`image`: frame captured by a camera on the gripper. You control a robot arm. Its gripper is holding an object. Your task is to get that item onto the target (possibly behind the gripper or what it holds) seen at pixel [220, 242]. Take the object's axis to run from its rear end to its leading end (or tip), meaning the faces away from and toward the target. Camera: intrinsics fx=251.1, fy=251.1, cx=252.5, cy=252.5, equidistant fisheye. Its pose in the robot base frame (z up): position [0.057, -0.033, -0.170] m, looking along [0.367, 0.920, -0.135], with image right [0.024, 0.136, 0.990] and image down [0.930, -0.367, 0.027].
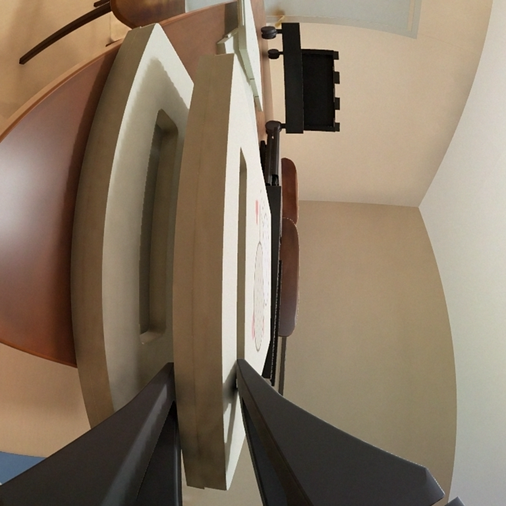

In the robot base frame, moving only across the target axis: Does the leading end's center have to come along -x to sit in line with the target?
yes
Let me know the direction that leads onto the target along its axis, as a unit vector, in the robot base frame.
[0.00, 0.00, -1.00]
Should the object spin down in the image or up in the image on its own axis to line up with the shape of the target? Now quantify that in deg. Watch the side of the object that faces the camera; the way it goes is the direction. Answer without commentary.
down, 4°
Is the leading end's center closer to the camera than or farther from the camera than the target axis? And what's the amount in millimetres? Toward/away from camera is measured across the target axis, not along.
Unclear from this view: probably between 6.0 mm farther and 19.0 mm farther. A closer look or another angle would help.
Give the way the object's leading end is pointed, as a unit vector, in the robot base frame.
[0.02, -0.03, -1.00]
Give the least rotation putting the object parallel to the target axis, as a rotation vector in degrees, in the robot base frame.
[2, 1, 0]
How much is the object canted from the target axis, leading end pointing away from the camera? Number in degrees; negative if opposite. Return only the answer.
-1
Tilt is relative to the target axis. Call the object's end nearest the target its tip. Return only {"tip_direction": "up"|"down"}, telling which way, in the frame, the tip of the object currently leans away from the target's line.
{"tip_direction": "down"}
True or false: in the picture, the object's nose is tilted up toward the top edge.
False
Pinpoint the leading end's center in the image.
[243, 273]
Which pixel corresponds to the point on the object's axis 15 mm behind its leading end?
[261, 273]
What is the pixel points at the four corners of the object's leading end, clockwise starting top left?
[199, 55], [259, 215], [258, 340], [186, 485]
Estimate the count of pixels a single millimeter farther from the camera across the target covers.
0.3
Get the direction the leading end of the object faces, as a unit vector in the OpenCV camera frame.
[-0.99, 0.00, 0.12]
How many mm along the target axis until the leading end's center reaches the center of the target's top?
18.0 mm
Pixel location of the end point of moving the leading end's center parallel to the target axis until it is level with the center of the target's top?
[222, 272]
